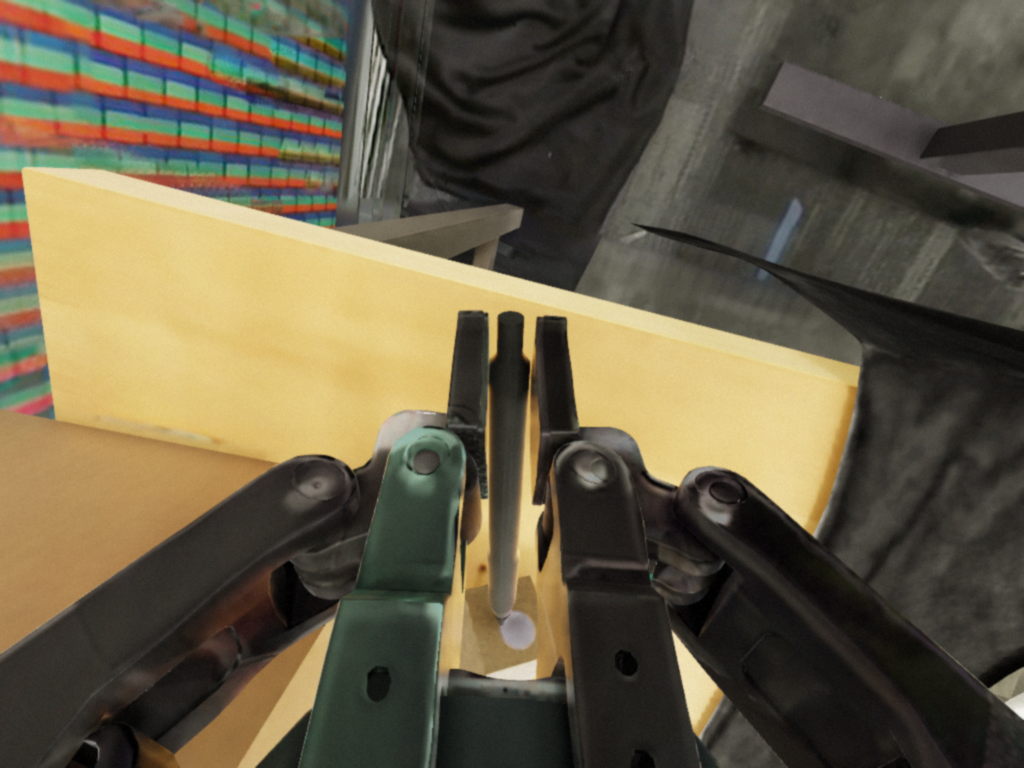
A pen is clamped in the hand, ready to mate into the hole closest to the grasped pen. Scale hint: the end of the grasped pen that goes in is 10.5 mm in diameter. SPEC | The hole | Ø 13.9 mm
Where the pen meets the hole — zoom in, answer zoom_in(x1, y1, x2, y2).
zoom_in(430, 570, 550, 690)
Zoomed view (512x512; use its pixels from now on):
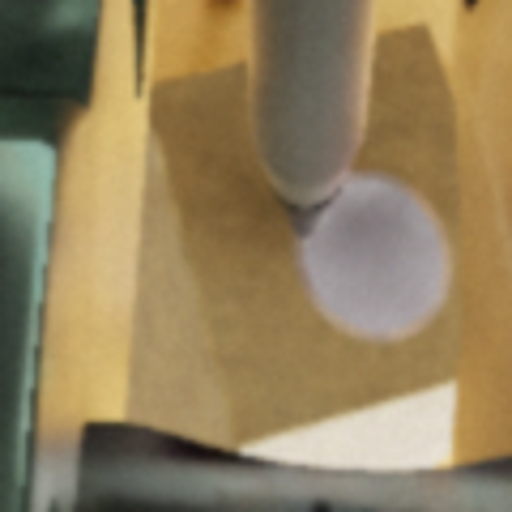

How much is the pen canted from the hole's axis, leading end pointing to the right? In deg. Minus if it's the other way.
15.9

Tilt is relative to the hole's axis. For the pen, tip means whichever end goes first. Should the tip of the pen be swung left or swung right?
It should be swung left.

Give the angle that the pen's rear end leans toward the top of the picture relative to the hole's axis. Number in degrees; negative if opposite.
4.6

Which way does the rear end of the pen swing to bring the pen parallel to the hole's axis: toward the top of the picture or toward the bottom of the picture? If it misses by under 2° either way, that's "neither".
down
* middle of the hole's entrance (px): (373, 253)
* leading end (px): (304, 227)
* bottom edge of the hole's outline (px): (373, 332)
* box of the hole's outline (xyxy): [302, 179, 442, 331]
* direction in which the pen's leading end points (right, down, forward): [-0.03, 0.78, 0.62]
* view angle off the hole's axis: 27.6°
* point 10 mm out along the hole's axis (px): (407, 212)
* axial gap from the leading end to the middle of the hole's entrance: 3.1 mm
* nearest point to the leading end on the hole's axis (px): (383, 241)
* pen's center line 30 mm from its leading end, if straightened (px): (408, 87)
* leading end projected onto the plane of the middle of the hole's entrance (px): (295, 240)
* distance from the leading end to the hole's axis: 7.7 mm
